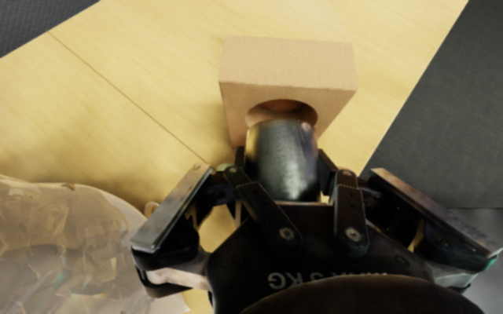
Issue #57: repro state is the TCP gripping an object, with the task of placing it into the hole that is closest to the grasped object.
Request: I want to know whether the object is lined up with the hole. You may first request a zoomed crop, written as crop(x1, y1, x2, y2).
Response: crop(210, 70, 360, 220)
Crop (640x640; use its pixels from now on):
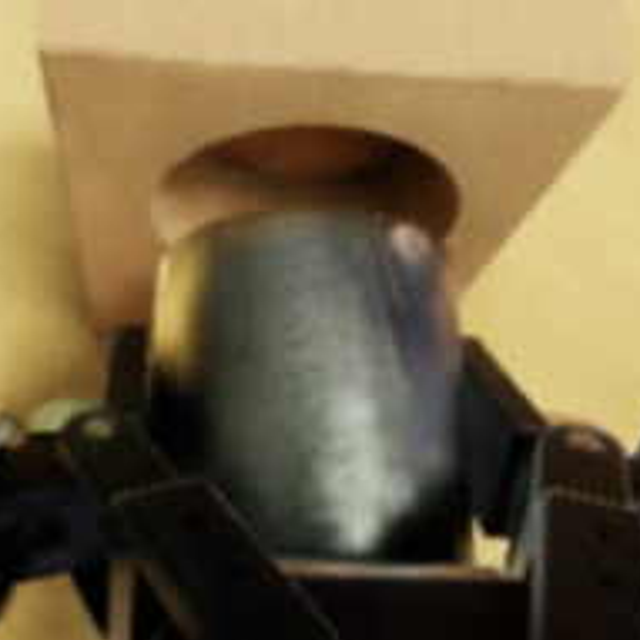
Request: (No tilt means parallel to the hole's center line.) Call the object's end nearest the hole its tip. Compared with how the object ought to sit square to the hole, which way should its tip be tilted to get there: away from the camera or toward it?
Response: Away from the camera
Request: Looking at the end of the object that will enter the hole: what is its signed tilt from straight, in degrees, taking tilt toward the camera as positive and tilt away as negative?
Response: 6°
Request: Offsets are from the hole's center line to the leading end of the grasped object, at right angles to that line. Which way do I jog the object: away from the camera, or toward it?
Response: toward
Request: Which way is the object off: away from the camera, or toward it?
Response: away
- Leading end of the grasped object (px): (303, 263)
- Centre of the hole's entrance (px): (301, 219)
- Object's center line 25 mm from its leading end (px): (302, 387)
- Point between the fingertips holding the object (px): (288, 365)
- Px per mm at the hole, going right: 5.1
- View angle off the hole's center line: 60°
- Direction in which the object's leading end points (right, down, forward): [0.05, -0.97, 0.24]
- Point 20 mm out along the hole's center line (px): (299, 312)
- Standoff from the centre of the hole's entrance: 8 mm
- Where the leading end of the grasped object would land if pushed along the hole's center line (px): (303, 227)
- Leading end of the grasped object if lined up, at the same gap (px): (300, 256)
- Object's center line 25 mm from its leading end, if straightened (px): (301, 383)
